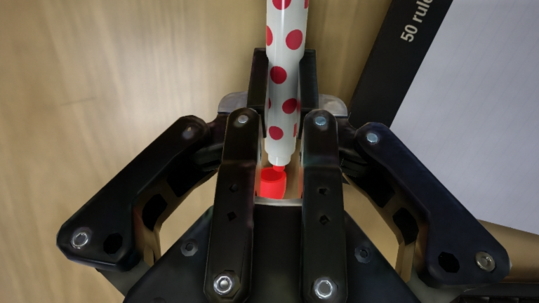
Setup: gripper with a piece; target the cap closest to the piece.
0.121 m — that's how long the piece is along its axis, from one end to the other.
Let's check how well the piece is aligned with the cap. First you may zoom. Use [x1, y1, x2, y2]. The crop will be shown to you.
[220, 90, 330, 200]
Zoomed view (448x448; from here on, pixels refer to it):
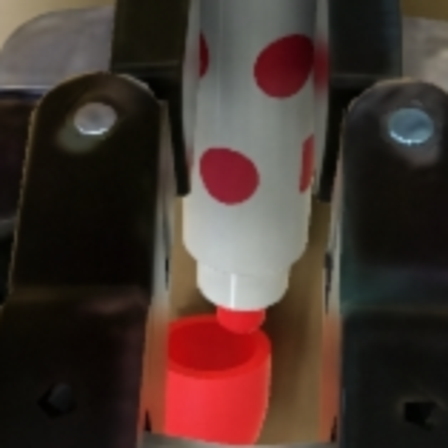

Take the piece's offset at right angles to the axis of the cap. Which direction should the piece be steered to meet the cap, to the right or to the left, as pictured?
It should be steered to the left.

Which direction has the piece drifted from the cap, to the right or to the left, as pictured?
It has drifted to the right.
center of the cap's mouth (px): (210, 345)
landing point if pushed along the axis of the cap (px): (240, 338)
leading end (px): (240, 322)

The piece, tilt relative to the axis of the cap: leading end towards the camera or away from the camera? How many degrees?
9.8° away

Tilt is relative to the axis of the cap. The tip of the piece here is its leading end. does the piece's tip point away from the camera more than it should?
yes
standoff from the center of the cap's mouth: 2.6 mm
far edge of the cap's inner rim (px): (210, 321)

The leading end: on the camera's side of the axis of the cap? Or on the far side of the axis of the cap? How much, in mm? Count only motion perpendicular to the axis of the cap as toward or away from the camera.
2.2 mm to the far side

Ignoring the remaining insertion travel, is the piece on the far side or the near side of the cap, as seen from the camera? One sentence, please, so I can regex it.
It is on the far side.
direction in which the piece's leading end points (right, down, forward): [-0.02, 0.80, 0.61]
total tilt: 9.9°
